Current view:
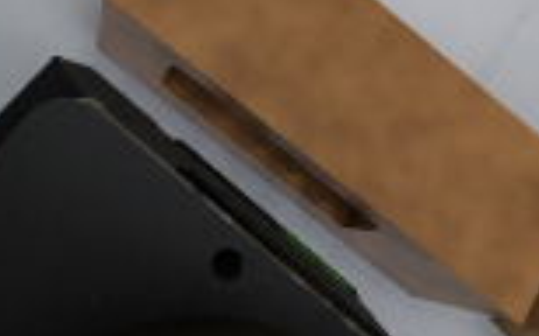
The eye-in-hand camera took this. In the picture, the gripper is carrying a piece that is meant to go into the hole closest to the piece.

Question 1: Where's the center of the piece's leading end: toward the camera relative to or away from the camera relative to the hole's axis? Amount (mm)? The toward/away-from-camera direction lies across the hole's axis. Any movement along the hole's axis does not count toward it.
Hard to tell from this view: probably between 5.0 mm toward and 12.0 mm away. A closer look or another angle would help.
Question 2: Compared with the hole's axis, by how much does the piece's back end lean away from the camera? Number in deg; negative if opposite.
0
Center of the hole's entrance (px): x=265, y=152
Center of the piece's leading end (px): x=261, y=215
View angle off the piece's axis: 80°
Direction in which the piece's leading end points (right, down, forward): [0.62, -0.73, 0.29]
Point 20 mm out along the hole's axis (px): x=227, y=207
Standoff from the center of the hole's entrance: 15.4 mm
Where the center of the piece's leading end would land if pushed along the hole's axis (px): x=290, y=173
